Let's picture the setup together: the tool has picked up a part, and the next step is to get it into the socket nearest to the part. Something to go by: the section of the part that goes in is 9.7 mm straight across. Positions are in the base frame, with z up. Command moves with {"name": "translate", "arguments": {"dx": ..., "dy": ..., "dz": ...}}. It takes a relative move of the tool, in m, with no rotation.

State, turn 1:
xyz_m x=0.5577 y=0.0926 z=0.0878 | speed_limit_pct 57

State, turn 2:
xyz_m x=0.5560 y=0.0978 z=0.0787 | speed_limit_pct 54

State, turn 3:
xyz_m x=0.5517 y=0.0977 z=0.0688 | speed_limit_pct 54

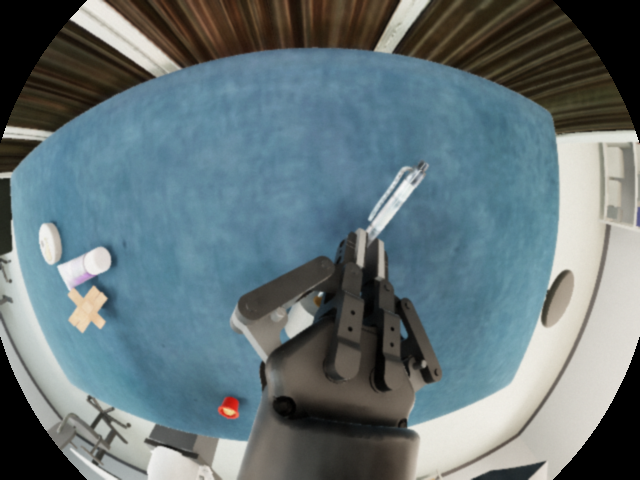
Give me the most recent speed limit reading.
54%
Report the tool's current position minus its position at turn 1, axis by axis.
x=-0.0060 y=0.0051 z=-0.0190
